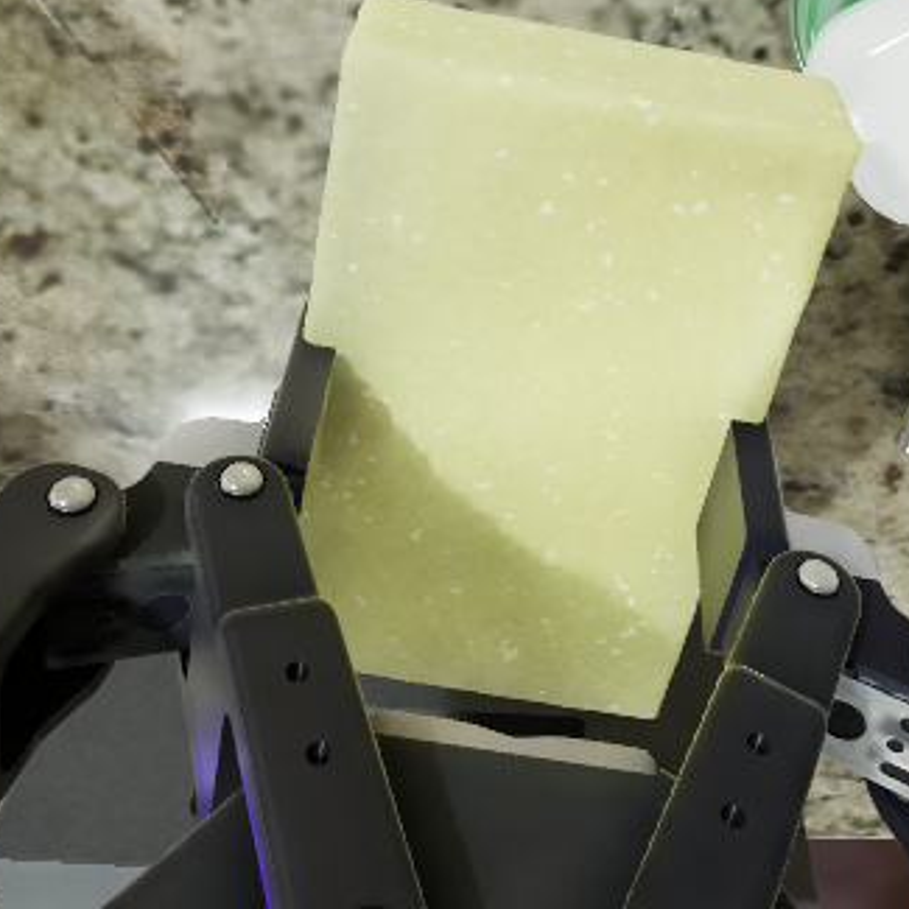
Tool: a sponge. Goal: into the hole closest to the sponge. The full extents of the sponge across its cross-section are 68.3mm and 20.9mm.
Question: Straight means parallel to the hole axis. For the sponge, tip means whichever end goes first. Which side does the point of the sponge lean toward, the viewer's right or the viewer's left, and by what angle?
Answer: The viewer's left, 9.4°
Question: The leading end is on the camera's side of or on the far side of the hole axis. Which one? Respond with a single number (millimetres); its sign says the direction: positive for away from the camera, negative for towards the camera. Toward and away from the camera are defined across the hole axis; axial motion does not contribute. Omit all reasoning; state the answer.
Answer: -5
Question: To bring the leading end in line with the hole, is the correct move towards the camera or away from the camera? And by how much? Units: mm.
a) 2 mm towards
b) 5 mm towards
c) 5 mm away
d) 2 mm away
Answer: c
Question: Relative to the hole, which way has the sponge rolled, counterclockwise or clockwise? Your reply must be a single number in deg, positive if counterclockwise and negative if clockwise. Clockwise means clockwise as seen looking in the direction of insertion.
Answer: 0.7
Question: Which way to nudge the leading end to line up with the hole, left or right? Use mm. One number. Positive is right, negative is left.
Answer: -13
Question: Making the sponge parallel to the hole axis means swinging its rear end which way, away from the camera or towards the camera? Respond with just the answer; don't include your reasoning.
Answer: away
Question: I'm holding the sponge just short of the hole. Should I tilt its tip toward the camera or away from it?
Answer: Toward the camera.
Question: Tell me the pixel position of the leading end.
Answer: x=463, y=643
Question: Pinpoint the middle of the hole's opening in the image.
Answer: x=395, y=765
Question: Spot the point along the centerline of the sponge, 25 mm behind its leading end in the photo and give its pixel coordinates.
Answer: x=489, y=540
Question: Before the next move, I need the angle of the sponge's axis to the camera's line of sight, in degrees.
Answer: 40.2
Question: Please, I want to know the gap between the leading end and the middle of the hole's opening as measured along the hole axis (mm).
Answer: 37
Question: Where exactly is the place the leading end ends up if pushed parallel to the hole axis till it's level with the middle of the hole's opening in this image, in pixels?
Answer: x=463, y=785
